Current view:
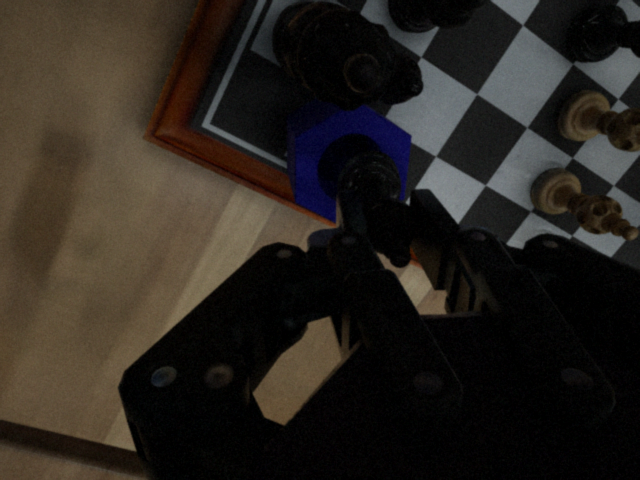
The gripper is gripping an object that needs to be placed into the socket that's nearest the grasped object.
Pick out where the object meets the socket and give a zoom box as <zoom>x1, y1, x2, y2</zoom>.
<zoom>250, 60, 490, 300</zoom>
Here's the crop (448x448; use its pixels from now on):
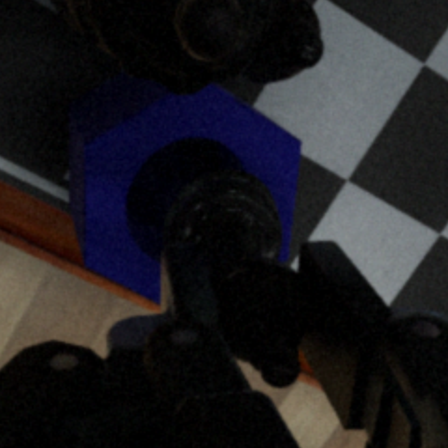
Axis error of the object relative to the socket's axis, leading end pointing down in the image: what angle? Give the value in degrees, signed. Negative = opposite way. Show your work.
Leading end at [223, 228]
50 mm back along its center line: [261, 324]
If it were straight, that would be at [286, 314]
The difference has a component of 8.4 px down in the image
At about 4.74 px/mm, that's 8.4 / 4.74 = 1.8 mm
Its tail end leans asin(1.8 / 50) = 2° that way, so its leading end points up in the image
Answer: -2
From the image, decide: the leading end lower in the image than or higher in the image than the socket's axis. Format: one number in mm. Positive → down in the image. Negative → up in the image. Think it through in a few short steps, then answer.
Leading end at [223, 228], socket at [191, 205]
Gap along the axis ≈ 3.1 mm
Pushed straight in, it lands at [220, 224]
Its miss has a component of 20.6 px down in the image
Scale that way ≈ 3.9 px/mm
Offset = 20.6 / 3.9 = 5.3 mm
Answer: 5.3
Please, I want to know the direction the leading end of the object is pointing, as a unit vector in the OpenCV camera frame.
[-0.05, -0.48, 0.88]
